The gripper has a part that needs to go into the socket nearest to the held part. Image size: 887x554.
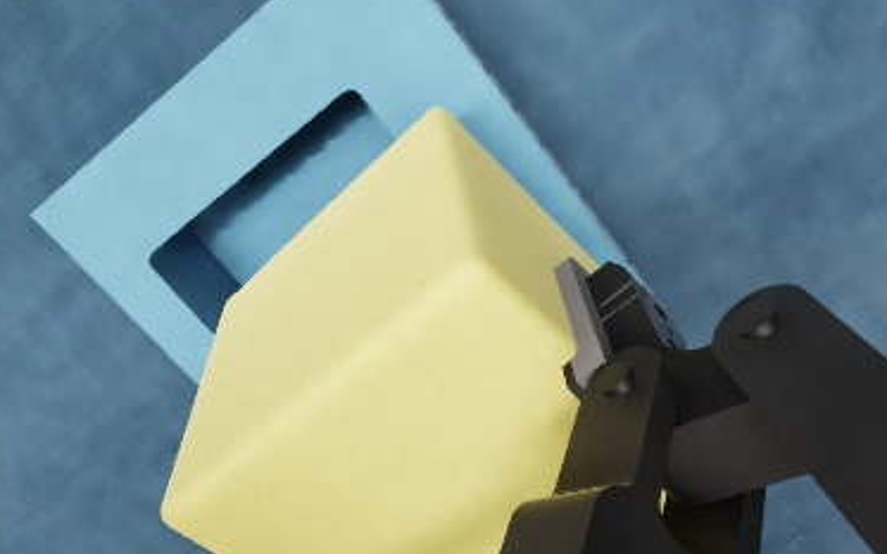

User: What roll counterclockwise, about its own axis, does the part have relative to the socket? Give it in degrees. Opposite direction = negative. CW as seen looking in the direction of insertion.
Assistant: 5.5

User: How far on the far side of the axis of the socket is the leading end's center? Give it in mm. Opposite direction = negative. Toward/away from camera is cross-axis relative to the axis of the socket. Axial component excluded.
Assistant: -7.3

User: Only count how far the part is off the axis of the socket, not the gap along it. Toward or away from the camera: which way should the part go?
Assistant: Away from the camera

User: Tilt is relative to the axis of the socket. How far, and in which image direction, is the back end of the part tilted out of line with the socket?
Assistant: 6.1° to the right

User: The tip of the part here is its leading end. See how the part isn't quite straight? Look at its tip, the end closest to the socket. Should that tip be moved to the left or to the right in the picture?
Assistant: Right

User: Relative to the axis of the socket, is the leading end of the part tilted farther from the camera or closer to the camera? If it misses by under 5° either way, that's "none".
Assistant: Closer

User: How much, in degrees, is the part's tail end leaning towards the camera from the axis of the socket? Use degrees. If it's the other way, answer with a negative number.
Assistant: -9.2

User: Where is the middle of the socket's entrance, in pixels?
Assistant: (334, 281)

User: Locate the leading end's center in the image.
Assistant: (431, 302)

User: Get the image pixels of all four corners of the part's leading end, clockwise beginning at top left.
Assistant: (221, 303), (437, 99), (635, 300), (426, 456)

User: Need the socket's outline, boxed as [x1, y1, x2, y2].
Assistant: [141, 84, 527, 447]

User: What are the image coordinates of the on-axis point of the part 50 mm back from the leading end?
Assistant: (445, 445)

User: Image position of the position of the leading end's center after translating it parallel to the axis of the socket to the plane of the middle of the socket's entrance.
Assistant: (432, 276)

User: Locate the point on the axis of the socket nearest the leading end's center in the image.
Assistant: (324, 308)
